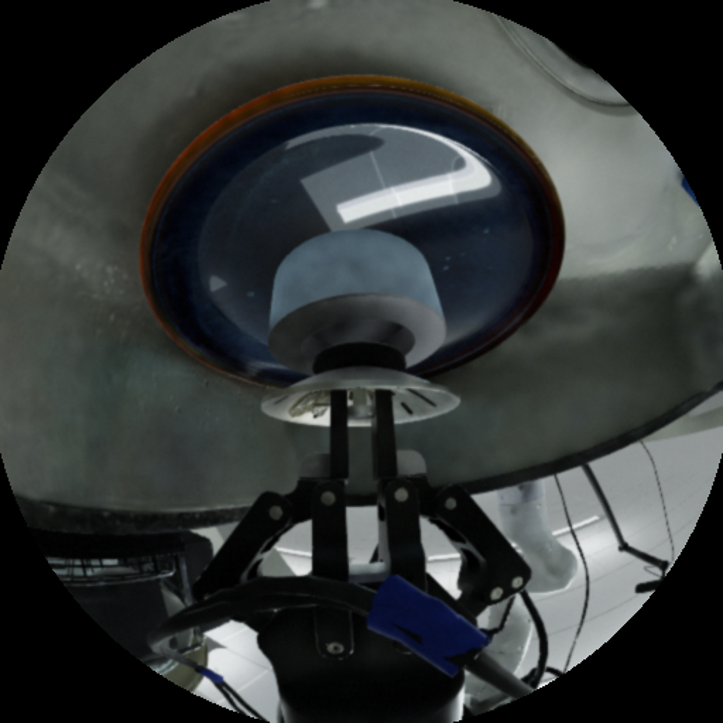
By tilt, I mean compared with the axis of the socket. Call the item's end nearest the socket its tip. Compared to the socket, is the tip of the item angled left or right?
Right.

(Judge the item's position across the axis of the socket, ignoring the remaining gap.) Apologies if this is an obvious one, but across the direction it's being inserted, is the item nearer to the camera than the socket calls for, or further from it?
further
